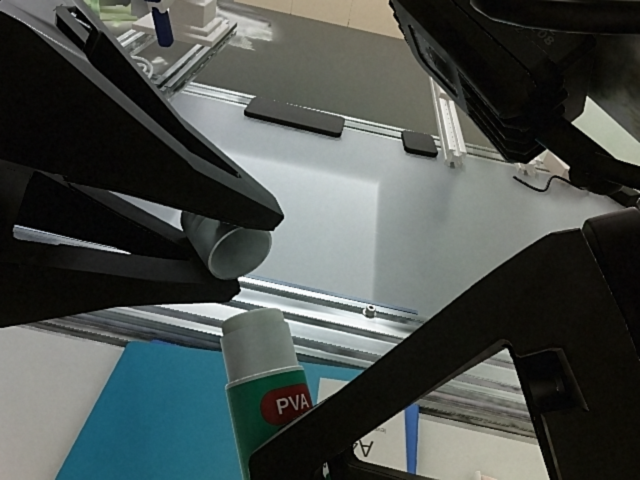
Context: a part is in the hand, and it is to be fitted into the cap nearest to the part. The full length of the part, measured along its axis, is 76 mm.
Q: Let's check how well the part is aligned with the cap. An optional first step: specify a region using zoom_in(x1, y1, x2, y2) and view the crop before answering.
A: zoom_in(0, 110, 370, 480)
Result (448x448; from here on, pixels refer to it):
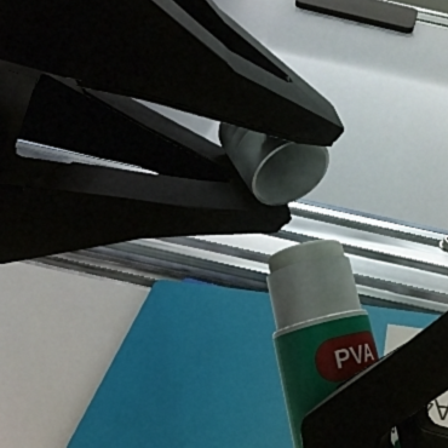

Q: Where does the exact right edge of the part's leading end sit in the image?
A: (340, 240)

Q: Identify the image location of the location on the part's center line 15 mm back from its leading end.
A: (320, 321)

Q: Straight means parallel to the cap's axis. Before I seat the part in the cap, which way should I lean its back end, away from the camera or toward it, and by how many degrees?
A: Toward the camera, by 21 degrees.

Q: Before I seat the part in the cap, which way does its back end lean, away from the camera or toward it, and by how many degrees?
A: Away from the camera, by 21 degrees.

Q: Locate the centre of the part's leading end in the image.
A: (304, 249)

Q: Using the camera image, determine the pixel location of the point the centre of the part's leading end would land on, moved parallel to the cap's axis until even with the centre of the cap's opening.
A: (265, 191)

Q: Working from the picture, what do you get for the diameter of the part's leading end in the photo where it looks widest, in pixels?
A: 76

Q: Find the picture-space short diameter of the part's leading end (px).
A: 16

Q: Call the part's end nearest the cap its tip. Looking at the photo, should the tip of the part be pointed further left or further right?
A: It should be pointed further left.

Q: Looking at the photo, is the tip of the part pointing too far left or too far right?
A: It's pointing too far right.

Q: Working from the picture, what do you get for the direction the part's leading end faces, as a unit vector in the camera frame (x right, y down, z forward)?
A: [-0.25, -0.92, 0.31]

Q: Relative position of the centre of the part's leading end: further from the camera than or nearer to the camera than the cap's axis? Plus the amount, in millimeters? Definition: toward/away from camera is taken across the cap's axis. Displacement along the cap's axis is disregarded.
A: 0.3 mm further

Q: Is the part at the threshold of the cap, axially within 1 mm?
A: No

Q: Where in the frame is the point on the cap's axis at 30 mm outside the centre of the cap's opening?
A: (359, 266)

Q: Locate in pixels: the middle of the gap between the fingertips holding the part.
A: (336, 442)

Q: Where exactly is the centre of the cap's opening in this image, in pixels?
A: (291, 172)

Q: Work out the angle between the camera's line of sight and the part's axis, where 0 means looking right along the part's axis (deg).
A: 78
